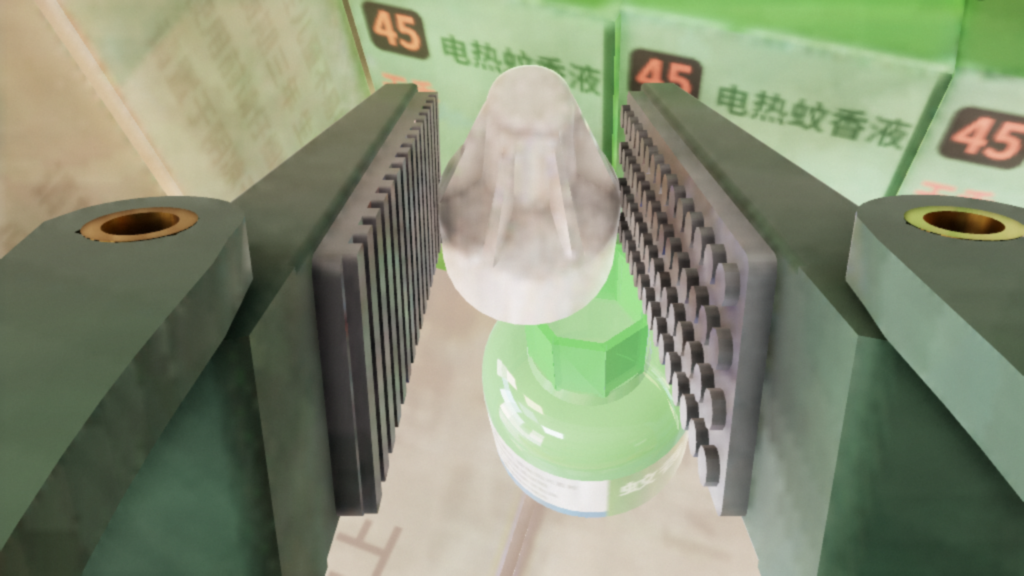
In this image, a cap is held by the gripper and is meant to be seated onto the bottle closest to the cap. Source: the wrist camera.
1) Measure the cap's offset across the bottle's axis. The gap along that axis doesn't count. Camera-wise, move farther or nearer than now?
Nearer

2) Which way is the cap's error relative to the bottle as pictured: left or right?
Left

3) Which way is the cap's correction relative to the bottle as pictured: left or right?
Right

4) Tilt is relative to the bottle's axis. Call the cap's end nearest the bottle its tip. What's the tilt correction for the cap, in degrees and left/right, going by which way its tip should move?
4° right

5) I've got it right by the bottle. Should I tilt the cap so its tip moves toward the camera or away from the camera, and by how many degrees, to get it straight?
Tip toward the camera, 9°

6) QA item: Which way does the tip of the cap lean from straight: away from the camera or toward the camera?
The tip leans 9° away from the camera.
